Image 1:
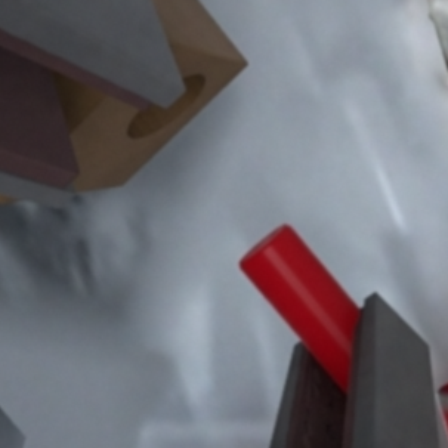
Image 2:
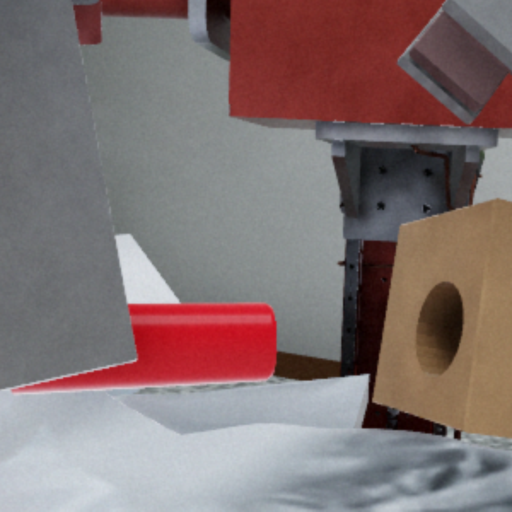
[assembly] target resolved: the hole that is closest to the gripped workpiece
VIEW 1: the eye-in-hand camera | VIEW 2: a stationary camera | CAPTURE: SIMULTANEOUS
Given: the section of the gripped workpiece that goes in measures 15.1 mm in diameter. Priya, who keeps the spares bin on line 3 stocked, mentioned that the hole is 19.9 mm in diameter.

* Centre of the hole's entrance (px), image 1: [167, 107]
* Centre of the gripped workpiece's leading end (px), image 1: [262, 243]
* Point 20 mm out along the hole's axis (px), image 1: [228, 183]
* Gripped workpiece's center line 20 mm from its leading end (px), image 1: [318, 310]
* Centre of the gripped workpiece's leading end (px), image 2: [269, 341]
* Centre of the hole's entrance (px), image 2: [438, 328]
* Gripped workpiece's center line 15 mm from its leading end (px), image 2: [190, 343]
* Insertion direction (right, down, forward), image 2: [0.91, 0.21, 0.35]
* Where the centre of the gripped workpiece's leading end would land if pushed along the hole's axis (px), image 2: [420, 366]
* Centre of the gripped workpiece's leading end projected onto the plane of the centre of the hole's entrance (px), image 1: [167, 124]
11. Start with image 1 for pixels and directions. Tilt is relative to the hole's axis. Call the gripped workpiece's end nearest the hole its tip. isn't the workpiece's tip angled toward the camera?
yes
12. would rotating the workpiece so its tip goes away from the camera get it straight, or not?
yes
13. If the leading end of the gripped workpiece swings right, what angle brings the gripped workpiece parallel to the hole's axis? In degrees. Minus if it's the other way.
1
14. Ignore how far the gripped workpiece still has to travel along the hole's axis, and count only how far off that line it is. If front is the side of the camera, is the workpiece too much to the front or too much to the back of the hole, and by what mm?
Too much to the back, 9 mm.
